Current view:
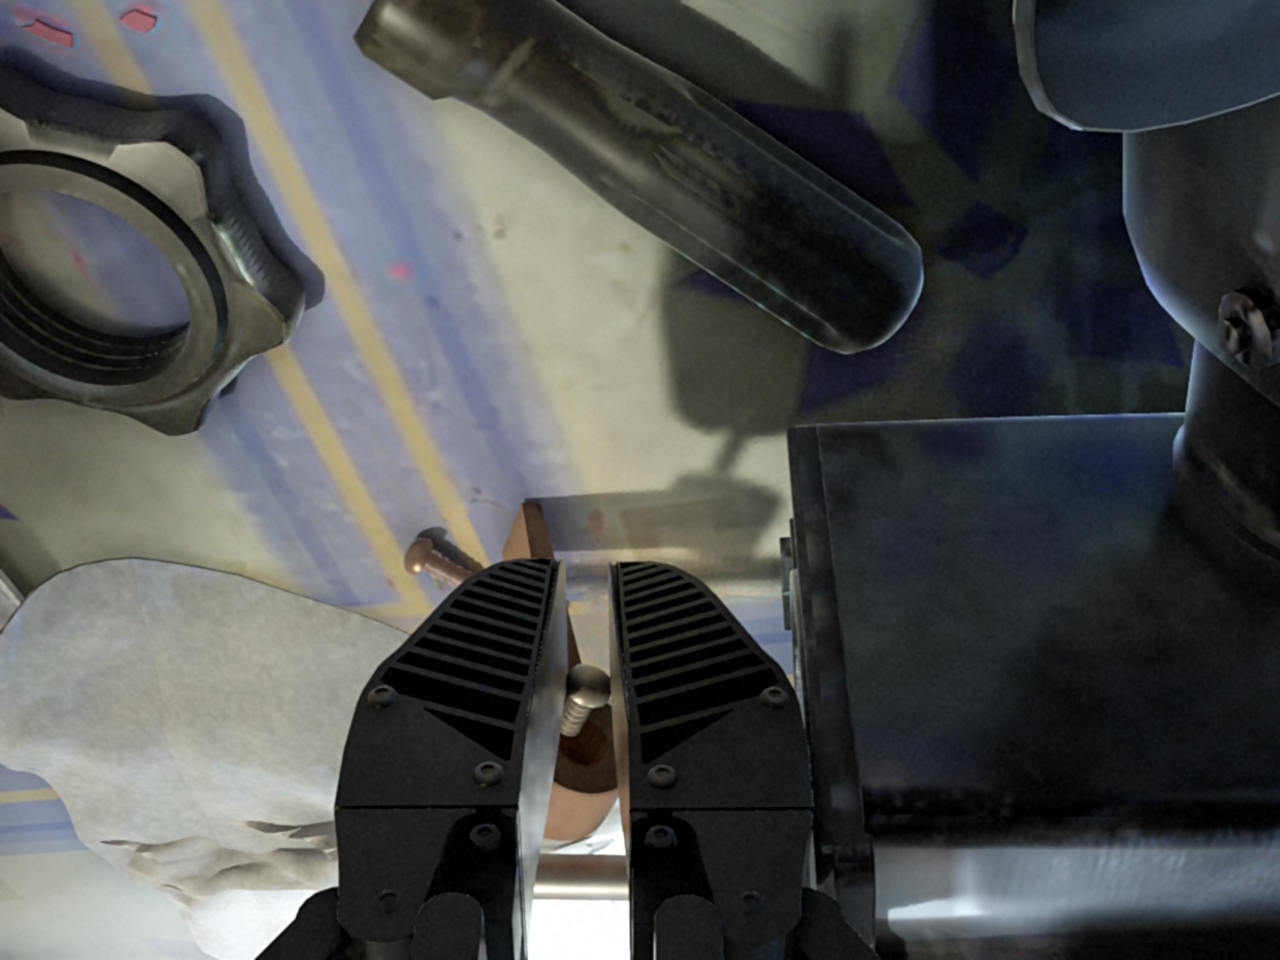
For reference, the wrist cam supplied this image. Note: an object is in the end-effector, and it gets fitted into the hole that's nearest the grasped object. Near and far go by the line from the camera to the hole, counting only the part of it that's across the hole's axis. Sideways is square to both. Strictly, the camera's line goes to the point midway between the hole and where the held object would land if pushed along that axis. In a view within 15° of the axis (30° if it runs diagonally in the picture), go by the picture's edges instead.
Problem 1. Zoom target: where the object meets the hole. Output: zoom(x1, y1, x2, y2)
zoom(490, 630, 650, 790)
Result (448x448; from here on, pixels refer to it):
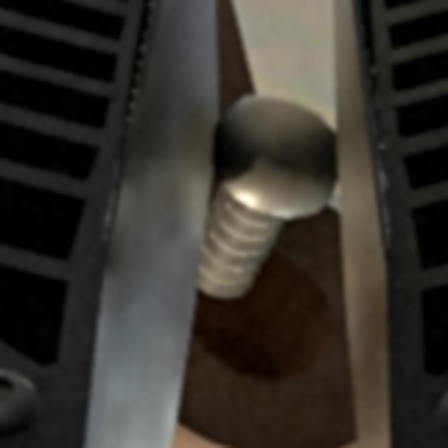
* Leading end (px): [209, 286]
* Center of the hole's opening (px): [258, 312]
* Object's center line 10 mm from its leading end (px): [260, 186]
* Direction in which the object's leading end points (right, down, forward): [-0.35, 0.72, 0.60]
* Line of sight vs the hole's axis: 38°
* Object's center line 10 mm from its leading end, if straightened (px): [258, 195]
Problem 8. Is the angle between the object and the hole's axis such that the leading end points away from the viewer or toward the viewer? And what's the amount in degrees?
Toward, 4°
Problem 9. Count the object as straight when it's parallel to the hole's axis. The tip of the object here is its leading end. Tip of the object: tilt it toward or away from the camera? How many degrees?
Away, 4°
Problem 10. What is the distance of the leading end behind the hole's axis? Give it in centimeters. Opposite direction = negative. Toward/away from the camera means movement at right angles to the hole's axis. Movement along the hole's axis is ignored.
-0.18
